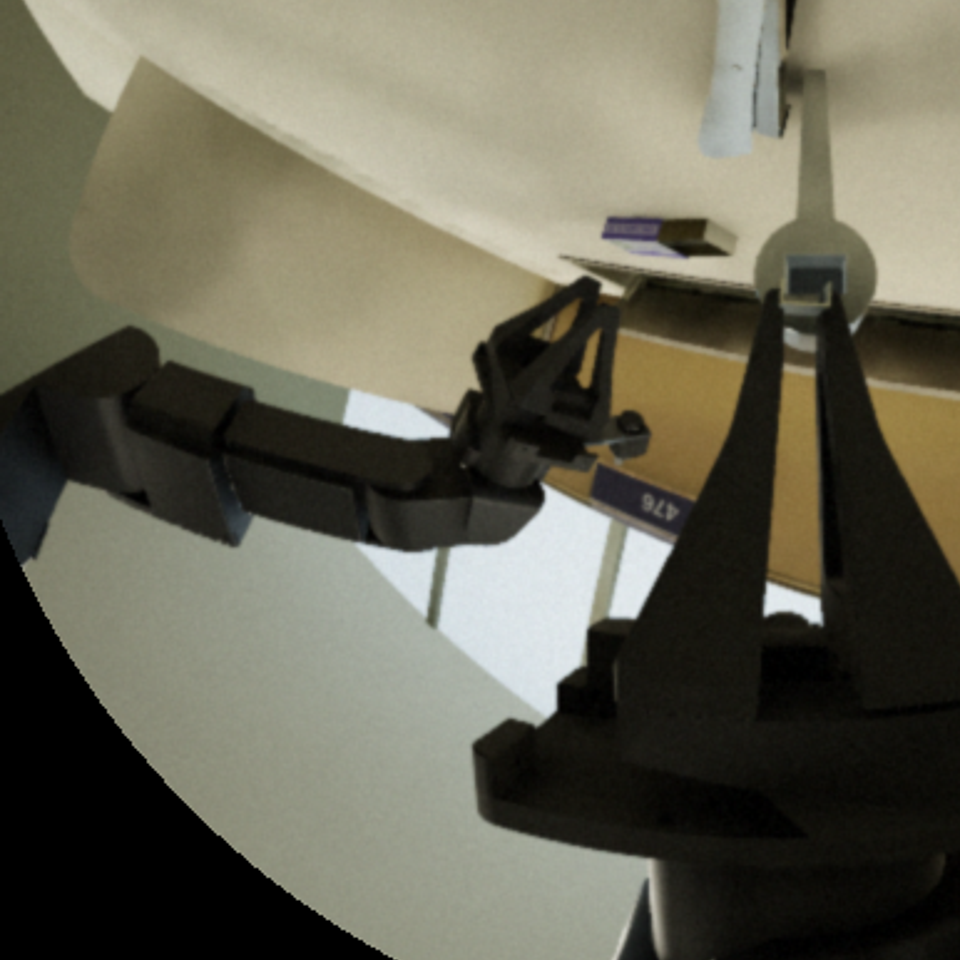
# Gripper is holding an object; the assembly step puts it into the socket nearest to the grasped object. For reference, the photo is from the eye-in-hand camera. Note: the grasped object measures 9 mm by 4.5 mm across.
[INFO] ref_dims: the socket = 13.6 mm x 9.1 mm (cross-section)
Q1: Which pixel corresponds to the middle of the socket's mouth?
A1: (815, 274)
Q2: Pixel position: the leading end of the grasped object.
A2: (799, 304)
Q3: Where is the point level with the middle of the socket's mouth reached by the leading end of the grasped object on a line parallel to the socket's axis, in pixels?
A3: (799, 305)
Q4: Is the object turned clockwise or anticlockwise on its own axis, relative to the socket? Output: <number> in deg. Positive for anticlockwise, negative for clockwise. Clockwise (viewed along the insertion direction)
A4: -3
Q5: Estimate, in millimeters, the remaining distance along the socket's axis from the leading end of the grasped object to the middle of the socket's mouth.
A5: Unclear from nearly end-on: roughly 0 to 6 mm. A look from the side would settle it.
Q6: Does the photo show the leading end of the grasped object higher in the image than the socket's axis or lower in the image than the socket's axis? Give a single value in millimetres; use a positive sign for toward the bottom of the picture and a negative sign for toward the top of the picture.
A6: 7
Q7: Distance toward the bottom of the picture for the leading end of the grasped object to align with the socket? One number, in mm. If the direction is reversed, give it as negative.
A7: -7
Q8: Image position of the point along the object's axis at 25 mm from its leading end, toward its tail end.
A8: (806, 292)
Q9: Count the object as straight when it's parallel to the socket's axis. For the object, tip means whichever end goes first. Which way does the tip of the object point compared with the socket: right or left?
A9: Left
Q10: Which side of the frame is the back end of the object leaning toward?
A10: Right
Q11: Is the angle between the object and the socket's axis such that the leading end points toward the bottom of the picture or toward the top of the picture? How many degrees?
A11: Up, 5°
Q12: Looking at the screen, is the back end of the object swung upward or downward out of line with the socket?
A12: downward
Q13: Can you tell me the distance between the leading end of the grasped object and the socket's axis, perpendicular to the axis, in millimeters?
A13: 8 mm
